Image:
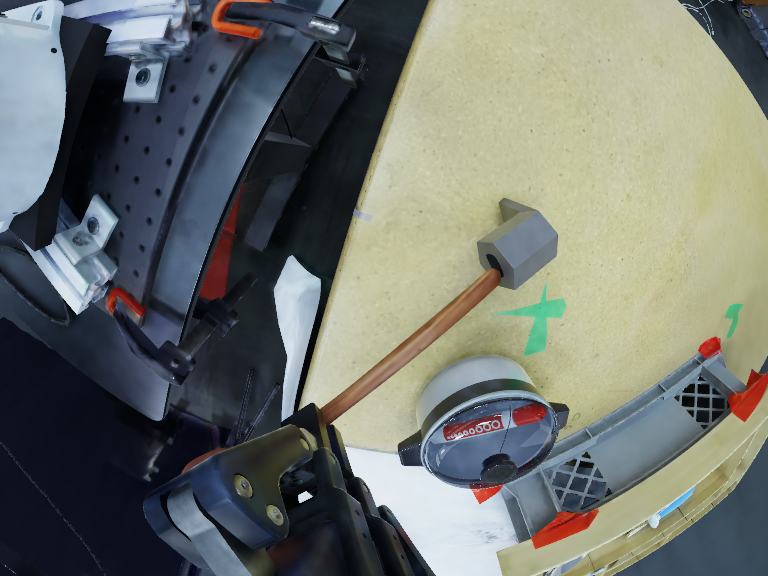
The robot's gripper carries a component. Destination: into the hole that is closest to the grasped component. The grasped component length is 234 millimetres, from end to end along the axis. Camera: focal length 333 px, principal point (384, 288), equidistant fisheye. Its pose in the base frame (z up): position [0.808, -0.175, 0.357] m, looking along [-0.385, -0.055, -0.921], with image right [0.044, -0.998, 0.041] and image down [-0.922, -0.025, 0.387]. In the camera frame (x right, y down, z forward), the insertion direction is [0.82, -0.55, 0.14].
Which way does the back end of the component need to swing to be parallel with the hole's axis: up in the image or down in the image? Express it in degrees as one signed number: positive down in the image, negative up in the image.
-4
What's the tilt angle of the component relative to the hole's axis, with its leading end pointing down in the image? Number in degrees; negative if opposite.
-4
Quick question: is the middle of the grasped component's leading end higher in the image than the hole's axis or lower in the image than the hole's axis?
Lower
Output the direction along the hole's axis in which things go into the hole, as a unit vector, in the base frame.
[0.49, -0.82, -0.31]
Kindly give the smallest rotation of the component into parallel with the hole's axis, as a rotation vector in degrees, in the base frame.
[-7, -4, 0]
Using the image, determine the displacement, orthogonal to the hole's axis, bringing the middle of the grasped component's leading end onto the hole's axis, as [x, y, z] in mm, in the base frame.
[3.0, 2.5, -1.9]
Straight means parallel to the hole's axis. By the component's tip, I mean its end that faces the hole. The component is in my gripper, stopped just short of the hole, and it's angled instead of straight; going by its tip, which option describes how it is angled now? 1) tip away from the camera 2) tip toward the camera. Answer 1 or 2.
1
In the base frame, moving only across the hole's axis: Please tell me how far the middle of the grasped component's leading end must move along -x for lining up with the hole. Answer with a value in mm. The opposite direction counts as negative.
-3
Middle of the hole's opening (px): (495, 266)
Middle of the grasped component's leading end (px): (498, 272)
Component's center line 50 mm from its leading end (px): (440, 323)
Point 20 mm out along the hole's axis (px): (470, 284)
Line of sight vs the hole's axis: 64°
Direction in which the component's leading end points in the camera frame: [0.77, -0.58, 0.27]
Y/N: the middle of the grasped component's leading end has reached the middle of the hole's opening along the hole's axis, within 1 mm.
Yes
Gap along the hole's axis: 1 mm
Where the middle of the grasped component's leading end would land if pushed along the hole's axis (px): (499, 271)
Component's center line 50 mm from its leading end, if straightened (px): (434, 319)
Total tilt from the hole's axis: 8°
